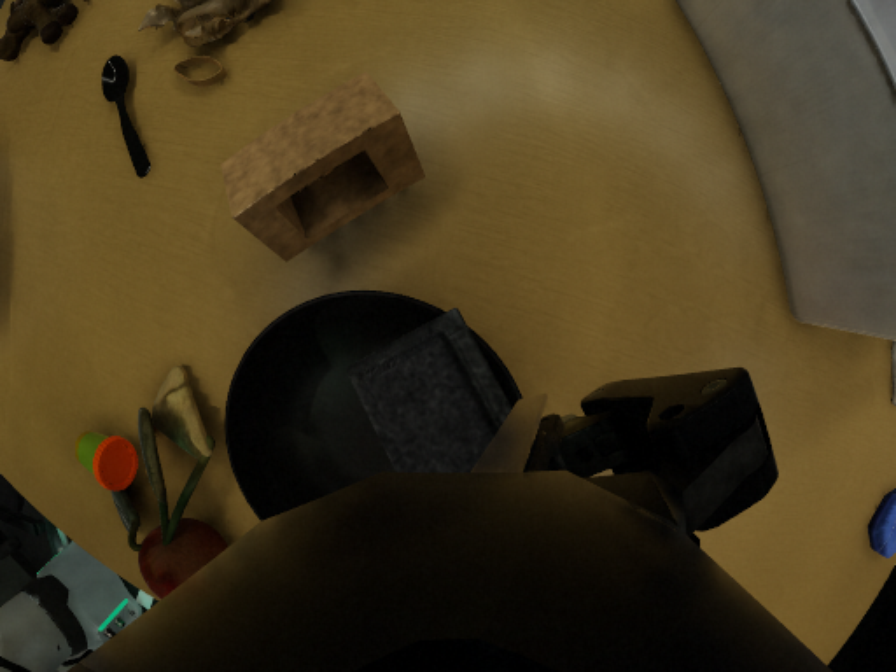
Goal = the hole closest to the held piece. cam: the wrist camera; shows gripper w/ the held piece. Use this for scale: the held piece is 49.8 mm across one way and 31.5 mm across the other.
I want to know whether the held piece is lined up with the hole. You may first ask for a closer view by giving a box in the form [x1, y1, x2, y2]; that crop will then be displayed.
[120, 30, 650, 560]
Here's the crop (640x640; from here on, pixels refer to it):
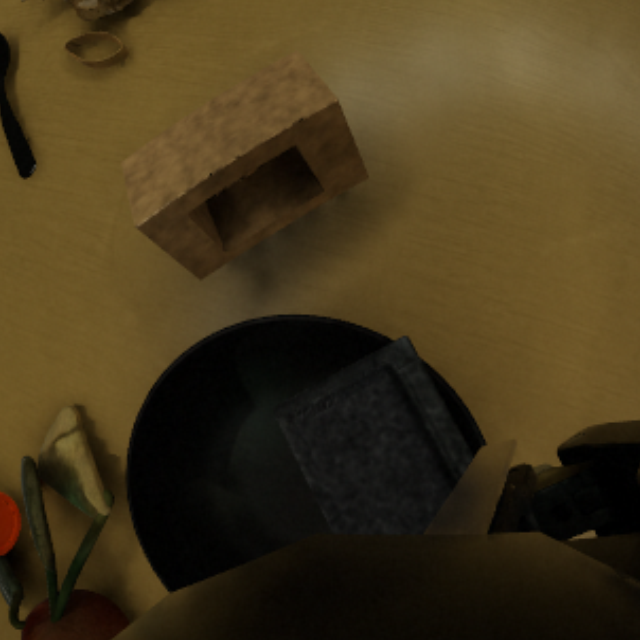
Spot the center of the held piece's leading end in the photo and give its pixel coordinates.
[346, 378]
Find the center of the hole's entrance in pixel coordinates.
[258, 201]
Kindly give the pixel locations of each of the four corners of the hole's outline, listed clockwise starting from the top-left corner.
[186, 214], [298, 143], [324, 191], [225, 252]
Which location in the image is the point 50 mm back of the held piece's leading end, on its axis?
[415, 508]
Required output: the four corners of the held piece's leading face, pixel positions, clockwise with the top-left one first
[269, 407], [406, 332], [414, 352], [298, 415]
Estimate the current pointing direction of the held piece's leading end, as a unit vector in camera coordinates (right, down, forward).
[-0.46, -0.86, 0.21]
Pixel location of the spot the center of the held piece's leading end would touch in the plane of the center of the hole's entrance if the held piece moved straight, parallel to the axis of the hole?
[261, 209]
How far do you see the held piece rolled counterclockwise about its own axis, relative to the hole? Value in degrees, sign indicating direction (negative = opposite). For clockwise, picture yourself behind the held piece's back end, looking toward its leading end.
-1
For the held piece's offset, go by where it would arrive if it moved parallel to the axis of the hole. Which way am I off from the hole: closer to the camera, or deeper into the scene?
Deeper into the scene.
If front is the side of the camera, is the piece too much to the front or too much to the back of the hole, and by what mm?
Too much to the back, 6 mm.
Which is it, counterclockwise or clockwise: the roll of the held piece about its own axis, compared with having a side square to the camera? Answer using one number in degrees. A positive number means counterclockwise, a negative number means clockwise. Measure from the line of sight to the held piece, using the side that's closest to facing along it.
7
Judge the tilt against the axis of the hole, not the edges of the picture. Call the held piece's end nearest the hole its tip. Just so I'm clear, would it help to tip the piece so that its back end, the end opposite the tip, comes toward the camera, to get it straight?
Yes
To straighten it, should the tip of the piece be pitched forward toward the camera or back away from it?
The tip should be pitched back away from the camera.
